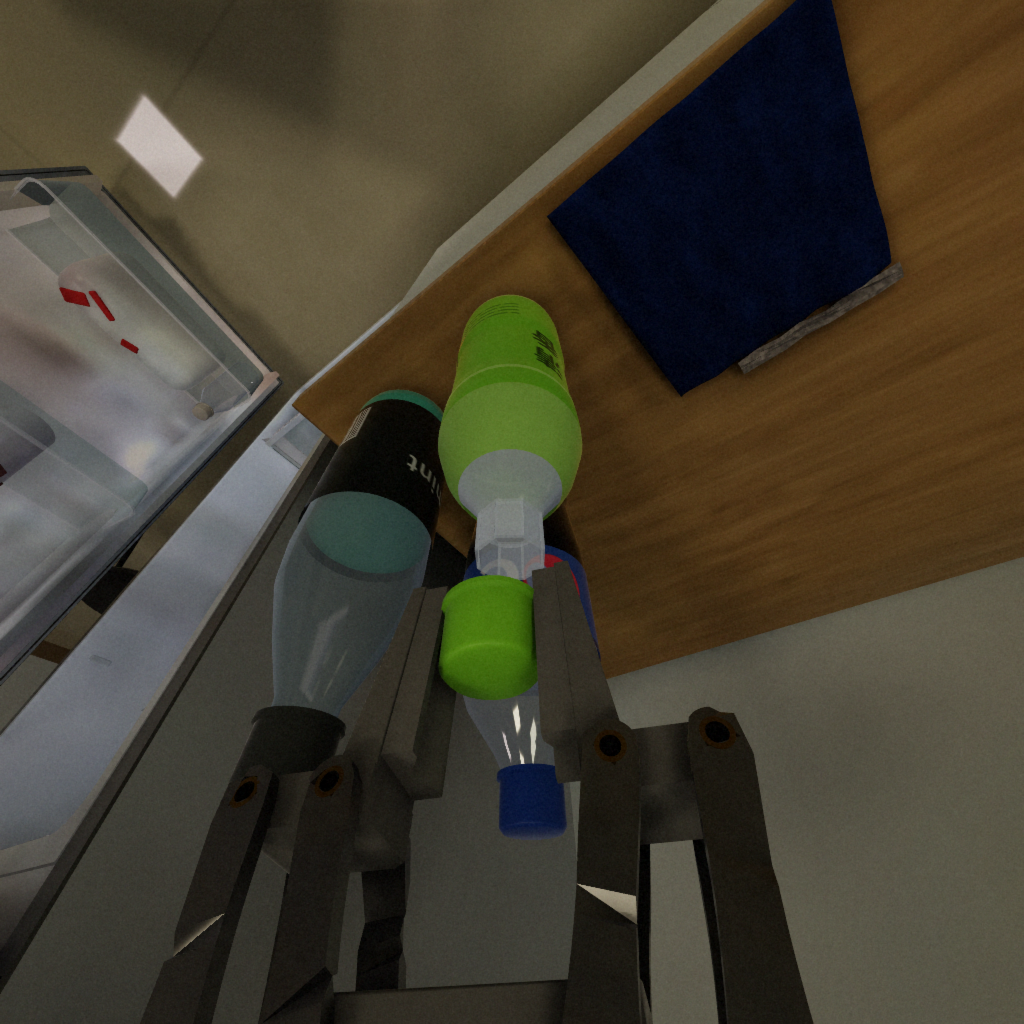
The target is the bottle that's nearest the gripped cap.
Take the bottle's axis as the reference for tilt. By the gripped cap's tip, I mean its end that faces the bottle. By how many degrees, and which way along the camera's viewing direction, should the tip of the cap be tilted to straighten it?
5° toward the camera
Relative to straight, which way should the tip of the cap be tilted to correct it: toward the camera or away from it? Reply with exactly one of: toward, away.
toward
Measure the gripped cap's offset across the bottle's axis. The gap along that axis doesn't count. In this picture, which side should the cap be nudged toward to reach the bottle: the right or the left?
It should be nudged toward the right.
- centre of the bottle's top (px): x=510, y=559
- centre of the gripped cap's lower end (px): x=492, y=610
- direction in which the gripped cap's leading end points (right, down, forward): [-0.02, -0.60, 0.80]
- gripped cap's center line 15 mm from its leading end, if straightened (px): x=491, y=653
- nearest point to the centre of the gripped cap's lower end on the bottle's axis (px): x=510, y=610
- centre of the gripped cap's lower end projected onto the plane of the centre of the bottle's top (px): x=494, y=559
